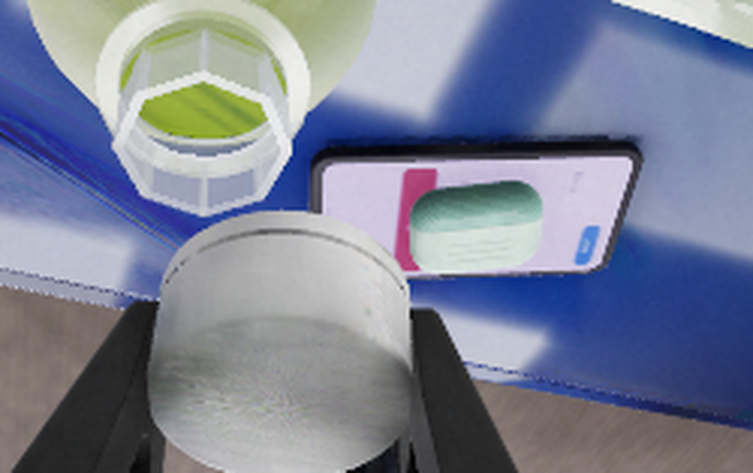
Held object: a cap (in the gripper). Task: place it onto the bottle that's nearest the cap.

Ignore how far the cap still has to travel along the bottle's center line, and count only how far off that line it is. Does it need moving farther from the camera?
No.
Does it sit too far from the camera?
Yes.
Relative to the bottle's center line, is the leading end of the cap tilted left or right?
Right
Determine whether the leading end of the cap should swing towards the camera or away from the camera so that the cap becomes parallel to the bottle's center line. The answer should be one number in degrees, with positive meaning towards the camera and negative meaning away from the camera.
0
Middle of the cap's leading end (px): [285, 305]
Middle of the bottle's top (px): [202, 148]
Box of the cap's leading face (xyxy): [161, 210, 409, 383]
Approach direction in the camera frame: [-0.08, -0.68, 0.73]
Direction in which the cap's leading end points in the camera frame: [0.00, -0.68, 0.73]
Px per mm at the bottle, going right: 7.3
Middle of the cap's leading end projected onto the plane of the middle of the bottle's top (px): [277, 183]
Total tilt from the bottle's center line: 5°
